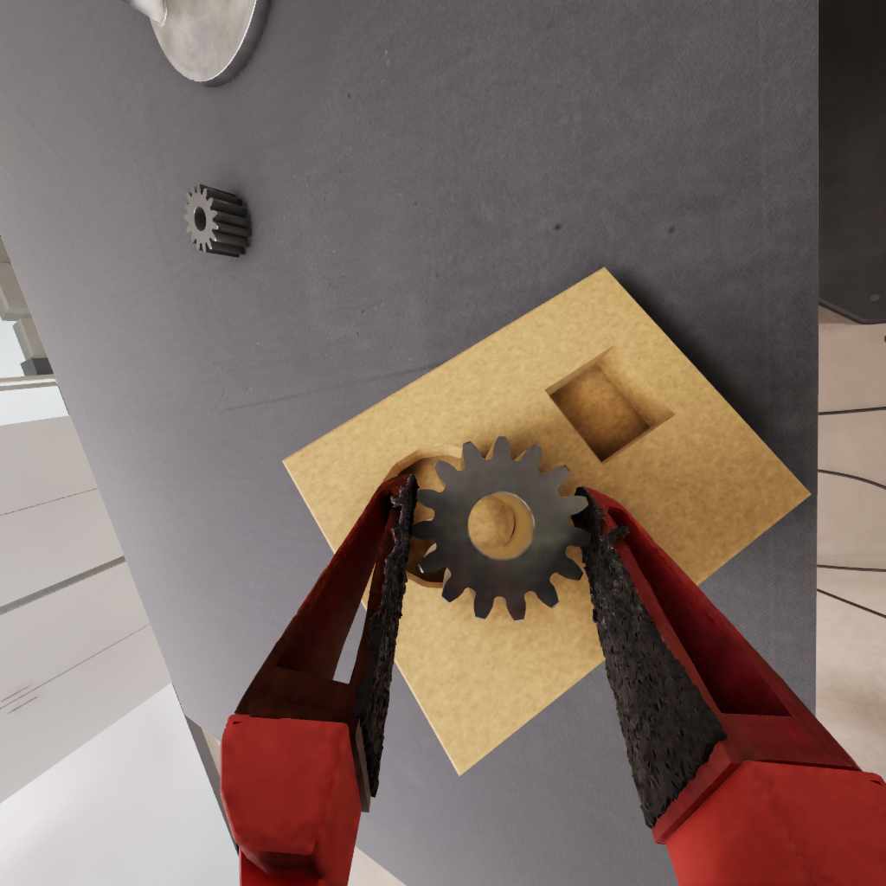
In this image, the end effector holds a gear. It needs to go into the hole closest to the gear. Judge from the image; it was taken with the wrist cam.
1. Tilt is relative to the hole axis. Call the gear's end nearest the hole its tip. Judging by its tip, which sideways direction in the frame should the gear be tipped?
Left

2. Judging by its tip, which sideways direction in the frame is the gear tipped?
Right

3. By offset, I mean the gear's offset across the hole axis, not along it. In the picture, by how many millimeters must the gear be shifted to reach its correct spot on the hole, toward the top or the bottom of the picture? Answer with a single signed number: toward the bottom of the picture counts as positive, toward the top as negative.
-3 mm

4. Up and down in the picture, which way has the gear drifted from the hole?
Down

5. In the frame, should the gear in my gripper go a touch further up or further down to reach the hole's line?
up

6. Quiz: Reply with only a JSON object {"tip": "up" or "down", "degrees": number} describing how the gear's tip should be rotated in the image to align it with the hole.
{"tip": "down", "degrees": 4}

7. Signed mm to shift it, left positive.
14 mm

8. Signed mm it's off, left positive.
-14 mm

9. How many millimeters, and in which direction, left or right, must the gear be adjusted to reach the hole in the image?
14 mm, left
